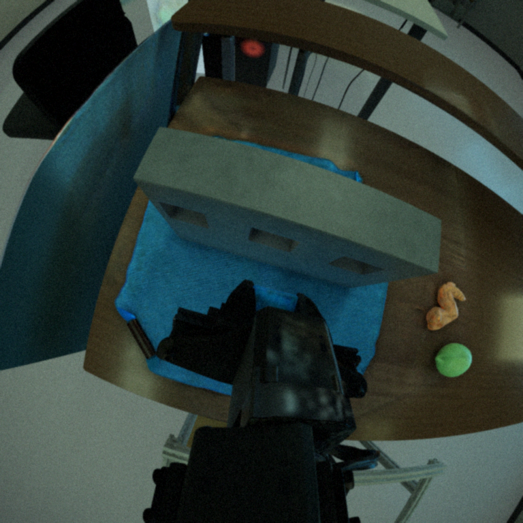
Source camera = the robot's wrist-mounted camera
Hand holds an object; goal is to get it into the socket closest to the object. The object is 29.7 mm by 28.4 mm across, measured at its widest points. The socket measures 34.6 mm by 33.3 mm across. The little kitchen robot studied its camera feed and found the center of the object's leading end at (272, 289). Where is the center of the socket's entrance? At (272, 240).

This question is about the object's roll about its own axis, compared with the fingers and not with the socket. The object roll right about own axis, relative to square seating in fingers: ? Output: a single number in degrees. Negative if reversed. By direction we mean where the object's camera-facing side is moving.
+1
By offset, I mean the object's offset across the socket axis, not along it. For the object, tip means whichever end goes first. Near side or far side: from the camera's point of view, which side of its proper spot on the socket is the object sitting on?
Near side
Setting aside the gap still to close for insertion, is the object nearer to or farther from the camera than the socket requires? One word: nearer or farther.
nearer
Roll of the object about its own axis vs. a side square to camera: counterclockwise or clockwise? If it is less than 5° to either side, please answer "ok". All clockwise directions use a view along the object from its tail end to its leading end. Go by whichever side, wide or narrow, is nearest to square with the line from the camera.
clockwise
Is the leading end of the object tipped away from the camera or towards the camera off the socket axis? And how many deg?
6° towards
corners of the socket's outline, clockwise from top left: (250, 226), (300, 242), (289, 252), (247, 240)
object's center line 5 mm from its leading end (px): (270, 296)
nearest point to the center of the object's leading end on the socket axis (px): (259, 286)
